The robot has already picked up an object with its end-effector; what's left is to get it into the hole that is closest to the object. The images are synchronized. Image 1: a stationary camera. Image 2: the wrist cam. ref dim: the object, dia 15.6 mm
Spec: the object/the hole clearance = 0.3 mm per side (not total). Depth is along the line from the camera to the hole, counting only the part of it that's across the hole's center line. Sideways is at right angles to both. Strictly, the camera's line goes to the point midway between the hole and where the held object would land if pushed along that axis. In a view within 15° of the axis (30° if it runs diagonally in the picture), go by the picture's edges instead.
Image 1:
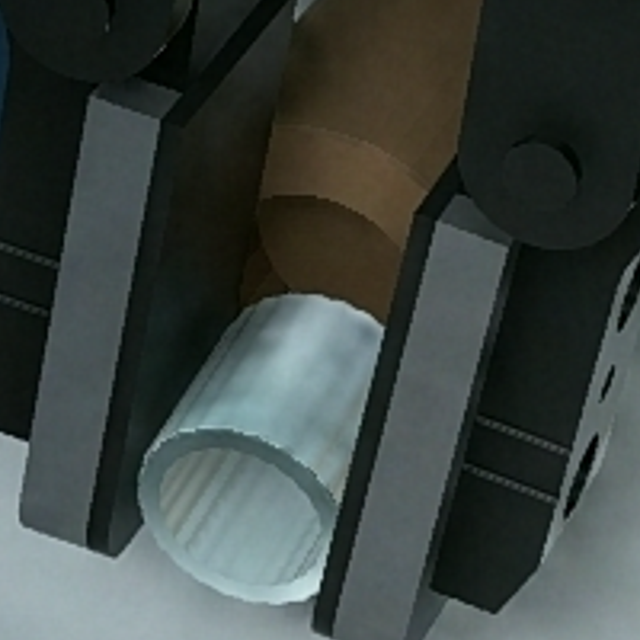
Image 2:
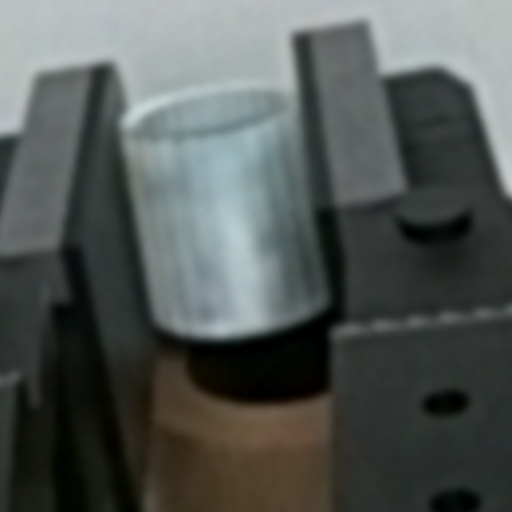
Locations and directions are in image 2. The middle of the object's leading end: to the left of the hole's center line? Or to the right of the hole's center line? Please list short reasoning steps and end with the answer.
Leading end at (246, 305), hole at (284, 351)
Gap along the axis ≈ 2.0 mm
Pushed straight in, it lands at (250, 327)
Its miss has a component of 28.4 px to the left
Scale that way ≈ 12.21 px/mm
Offset = 28.4 / 12.21 = 2.3 mm
Answer: left
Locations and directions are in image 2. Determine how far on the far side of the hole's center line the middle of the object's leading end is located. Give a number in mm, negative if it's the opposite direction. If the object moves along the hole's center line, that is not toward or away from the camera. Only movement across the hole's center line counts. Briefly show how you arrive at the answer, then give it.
Image 2: leading end at (246, 305), hole at (284, 351)
Image 1: leading end at (328, 377), hole at (315, 296)
Let g be the gap along the axis, d the offset away from image 2's camera, and s the offset to the right in image 2
s ≈ -2.3 mm
In image 2 it looks 4.1 mm out along the axis: 0.88 g + 0.47 d = 4.1
In image 1 it looks 4.1 mm out along the axis: 0.59 g + 0.74 d + 0.33 s = 4.1
Solving: g = 2.0 mm, d = 5.0 mm
Answer: +5.0
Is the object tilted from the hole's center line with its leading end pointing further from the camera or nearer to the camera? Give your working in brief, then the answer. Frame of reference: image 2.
If it were straight, the object would be seen about 63° from end-on
It's seen about 71° from end-on
Its rear end leans 71 - 63 = 8° further from the camera, so its leading end points nearer to the camera
Answer: nearer
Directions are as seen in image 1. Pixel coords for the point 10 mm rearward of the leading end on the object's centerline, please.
(276, 461)
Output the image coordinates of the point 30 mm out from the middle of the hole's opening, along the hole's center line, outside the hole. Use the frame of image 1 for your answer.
(157, 508)
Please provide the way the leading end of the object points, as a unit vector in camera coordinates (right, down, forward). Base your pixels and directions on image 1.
[0.28, -0.60, 0.75]
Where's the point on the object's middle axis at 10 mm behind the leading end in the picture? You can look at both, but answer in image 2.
(224, 186)
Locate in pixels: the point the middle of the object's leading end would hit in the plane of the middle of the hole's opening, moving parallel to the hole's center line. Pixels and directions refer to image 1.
(338, 363)
